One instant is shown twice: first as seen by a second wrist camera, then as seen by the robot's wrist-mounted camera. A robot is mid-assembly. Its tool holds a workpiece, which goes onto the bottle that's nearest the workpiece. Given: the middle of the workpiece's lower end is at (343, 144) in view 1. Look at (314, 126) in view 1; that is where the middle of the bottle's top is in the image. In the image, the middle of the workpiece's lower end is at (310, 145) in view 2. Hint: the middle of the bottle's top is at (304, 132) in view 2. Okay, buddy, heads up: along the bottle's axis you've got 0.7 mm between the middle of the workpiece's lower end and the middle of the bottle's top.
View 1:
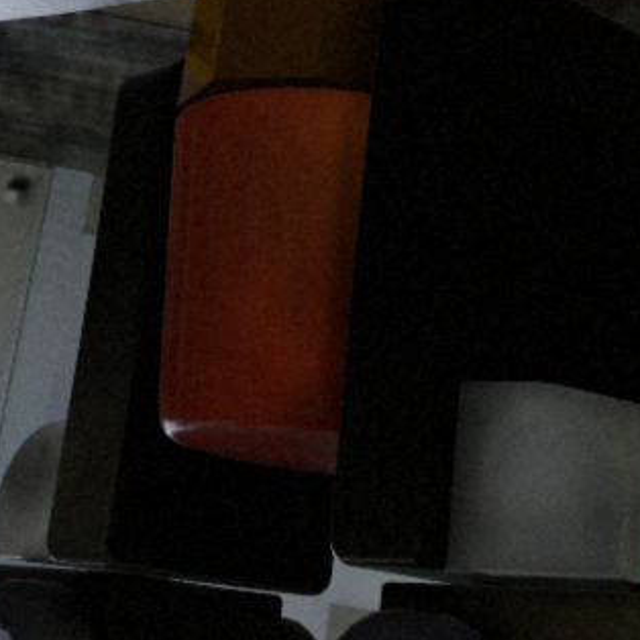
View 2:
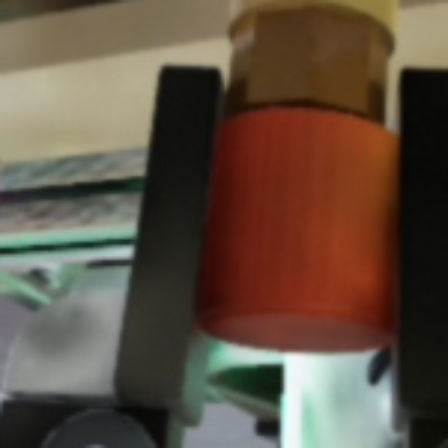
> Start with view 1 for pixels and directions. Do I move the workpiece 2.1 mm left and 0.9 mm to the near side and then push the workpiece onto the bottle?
Yes. It's already straight, so go ahead.
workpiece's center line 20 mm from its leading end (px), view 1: (309, 431)
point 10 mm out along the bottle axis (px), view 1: (294, 265)
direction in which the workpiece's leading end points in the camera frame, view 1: [0.13, -0.95, 0.29]
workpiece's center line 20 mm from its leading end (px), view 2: (297, 320)
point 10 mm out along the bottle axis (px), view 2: (297, 216)
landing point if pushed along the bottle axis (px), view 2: (311, 140)
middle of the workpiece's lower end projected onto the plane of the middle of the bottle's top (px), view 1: (344, 134)
